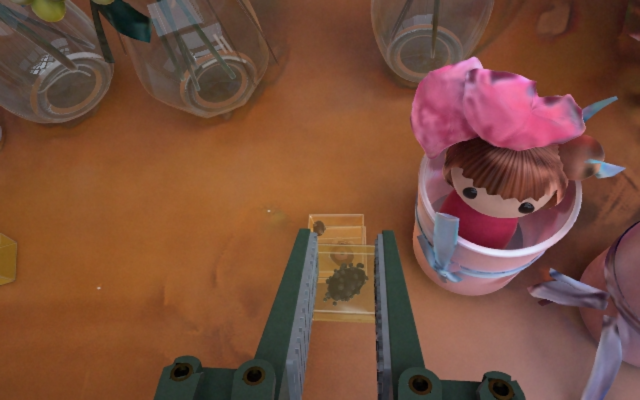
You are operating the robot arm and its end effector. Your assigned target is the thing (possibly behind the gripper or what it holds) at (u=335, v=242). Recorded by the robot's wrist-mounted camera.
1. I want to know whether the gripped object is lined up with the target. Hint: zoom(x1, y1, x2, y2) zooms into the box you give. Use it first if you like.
zoom(240, 130, 500, 390)
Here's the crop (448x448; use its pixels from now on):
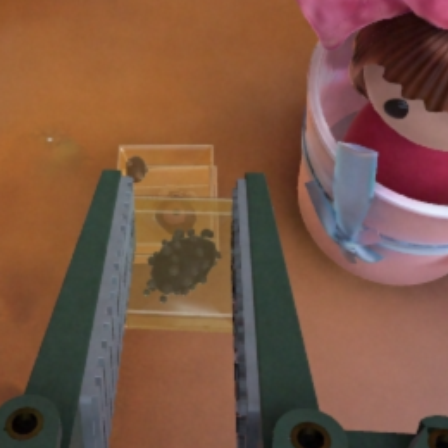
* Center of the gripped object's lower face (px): [183, 269]
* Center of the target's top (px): [163, 193]
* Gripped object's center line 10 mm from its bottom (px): [182, 259]
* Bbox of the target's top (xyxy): [111, 143, 214, 246]
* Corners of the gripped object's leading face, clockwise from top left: [131, 210], [239, 213], [239, 333], [123, 328]
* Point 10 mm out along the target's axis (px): [160, 183]
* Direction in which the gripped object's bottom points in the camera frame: [0.08, 0.42, 0.90]
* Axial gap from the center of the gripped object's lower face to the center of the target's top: 17.5 mm
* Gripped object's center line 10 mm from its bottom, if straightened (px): [180, 260]
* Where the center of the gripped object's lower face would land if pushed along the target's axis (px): [187, 282]

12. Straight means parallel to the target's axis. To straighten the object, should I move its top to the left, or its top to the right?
Top to the left

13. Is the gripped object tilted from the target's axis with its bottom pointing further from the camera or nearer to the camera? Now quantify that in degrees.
0°

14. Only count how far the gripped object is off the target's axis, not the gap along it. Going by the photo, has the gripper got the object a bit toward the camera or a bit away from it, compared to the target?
A bit toward the camera, 27.5 mm.

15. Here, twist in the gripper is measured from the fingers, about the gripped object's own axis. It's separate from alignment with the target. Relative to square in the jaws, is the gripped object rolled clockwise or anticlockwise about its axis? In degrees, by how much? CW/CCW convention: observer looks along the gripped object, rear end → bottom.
0°
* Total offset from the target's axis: 27.5 mm
